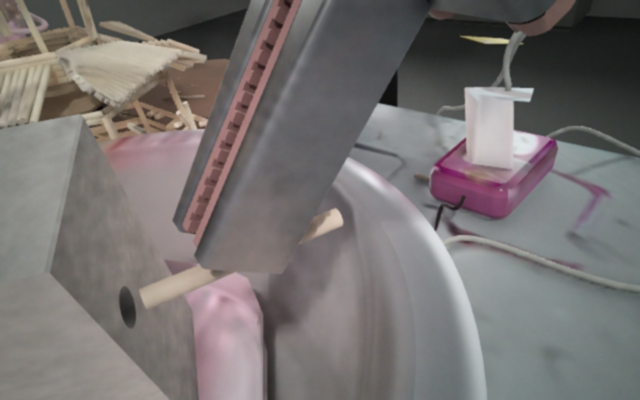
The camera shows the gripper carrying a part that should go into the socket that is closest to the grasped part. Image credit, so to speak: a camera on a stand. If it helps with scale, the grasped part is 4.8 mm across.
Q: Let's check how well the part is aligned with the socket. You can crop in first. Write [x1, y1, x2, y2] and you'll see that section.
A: [30, 190, 240, 400]
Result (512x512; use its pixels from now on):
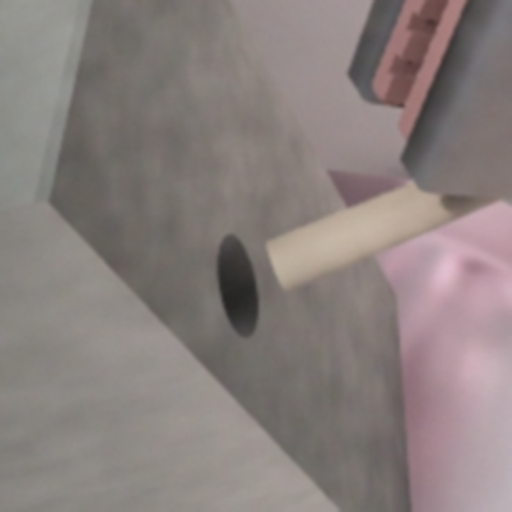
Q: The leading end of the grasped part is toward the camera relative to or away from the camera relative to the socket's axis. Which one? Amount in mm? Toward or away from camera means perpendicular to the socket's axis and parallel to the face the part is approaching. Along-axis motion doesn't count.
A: toward, 12.5 mm
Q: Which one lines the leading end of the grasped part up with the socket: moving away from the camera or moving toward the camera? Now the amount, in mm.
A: away, 12.5 mm
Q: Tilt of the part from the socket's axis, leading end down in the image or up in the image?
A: down
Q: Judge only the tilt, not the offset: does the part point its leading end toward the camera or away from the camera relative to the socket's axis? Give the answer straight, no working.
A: toward
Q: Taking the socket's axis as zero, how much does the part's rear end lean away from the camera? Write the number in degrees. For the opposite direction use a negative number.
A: 11
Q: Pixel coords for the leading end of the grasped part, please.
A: (276, 267)
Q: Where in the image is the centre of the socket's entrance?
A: (238, 285)
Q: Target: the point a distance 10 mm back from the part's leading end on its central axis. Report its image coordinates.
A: (390, 219)
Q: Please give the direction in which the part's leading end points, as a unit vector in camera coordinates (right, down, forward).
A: [-0.87, 0.35, -0.35]
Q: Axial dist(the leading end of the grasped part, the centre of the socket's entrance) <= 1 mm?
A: no
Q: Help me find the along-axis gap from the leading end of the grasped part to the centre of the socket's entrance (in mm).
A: 7.5 mm
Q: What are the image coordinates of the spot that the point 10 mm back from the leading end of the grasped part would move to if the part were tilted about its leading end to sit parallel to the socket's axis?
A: (393, 237)
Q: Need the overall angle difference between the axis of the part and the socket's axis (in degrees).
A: 14°
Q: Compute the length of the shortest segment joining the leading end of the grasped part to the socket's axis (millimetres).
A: 12.6 mm
